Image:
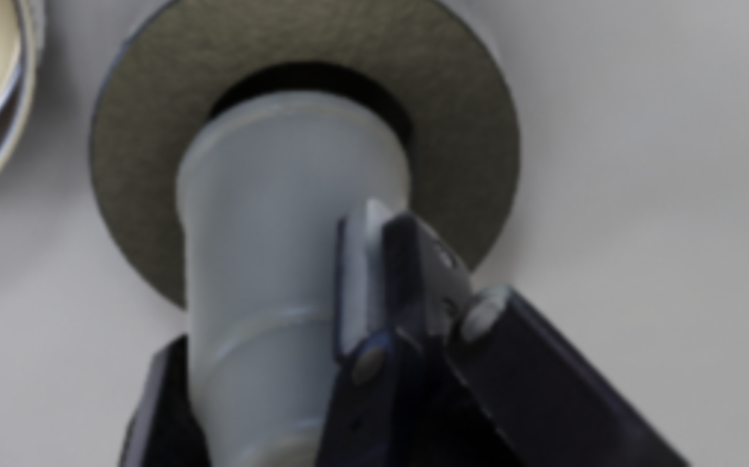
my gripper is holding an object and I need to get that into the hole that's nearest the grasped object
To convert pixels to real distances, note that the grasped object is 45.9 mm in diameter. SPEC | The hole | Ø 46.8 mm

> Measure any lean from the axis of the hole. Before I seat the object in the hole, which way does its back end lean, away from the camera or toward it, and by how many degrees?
Away from the camera, by 11 degrees.
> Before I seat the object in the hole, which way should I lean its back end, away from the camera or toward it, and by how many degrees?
Toward the camera, by 11 degrees.
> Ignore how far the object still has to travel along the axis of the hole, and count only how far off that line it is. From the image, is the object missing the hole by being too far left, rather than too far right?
Yes
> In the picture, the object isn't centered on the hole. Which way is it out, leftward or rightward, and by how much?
Leftward, 2.5 mm
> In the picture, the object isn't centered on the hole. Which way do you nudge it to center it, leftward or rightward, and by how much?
Rightward, 2.5 mm
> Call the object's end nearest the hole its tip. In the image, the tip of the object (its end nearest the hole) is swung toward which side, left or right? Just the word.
left
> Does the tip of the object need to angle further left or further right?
Further right
